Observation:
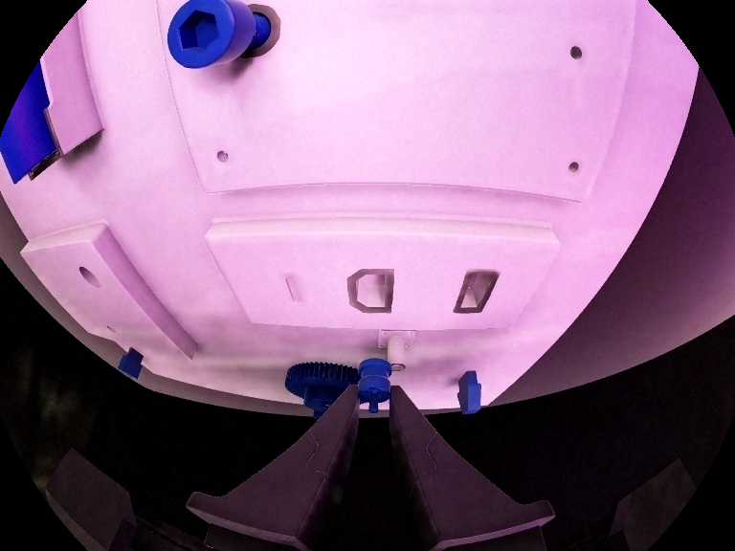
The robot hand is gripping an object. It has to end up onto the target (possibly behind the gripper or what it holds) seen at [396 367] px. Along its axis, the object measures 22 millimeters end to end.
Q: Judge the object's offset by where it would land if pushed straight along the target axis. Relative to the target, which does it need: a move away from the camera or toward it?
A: away
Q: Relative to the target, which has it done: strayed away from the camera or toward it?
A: toward
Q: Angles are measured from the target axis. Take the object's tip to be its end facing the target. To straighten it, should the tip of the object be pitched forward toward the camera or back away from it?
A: The tip should be pitched forward toward the camera.
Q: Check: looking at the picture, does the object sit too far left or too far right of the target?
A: Too far left
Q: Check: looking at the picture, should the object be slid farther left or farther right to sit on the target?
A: Farther right
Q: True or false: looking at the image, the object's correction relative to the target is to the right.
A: True
